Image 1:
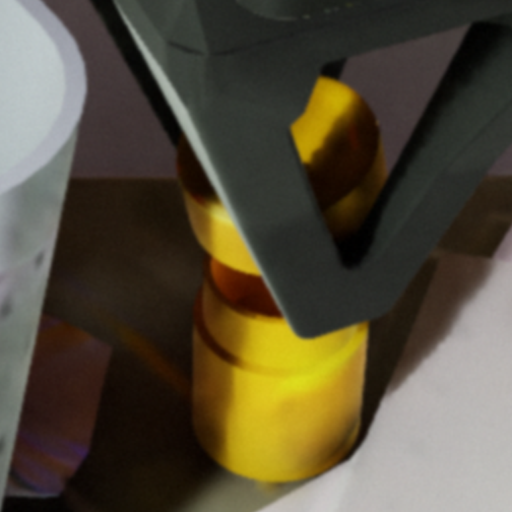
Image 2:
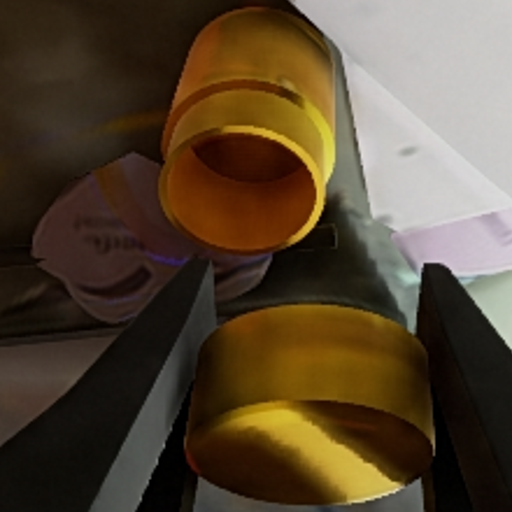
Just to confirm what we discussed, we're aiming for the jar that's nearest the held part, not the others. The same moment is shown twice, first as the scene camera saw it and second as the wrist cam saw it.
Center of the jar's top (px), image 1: (283, 266)
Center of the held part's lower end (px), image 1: (289, 198)
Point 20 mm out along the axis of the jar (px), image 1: (288, 169)
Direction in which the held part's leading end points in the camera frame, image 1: [0.12, 0.61, 0.79]
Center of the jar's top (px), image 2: (242, 194)
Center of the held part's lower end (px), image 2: (313, 367)
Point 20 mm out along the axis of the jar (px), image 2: (225, 295)
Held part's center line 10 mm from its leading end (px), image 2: (310, 450)
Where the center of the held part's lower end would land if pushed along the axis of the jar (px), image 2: (317, 224)
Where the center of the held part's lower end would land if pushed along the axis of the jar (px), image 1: (283, 326)
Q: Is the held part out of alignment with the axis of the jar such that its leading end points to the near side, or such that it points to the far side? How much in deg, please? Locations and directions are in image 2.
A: Near side, 12°
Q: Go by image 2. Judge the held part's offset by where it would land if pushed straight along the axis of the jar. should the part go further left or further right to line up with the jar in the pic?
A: further left
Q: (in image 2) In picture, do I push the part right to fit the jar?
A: No
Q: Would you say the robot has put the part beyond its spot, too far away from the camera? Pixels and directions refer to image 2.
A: Yes
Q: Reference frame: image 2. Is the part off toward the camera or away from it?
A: away
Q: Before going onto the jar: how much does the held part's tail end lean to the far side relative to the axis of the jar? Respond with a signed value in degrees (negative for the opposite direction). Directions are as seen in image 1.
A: -5
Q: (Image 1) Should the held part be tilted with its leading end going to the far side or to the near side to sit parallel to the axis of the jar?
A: Near side
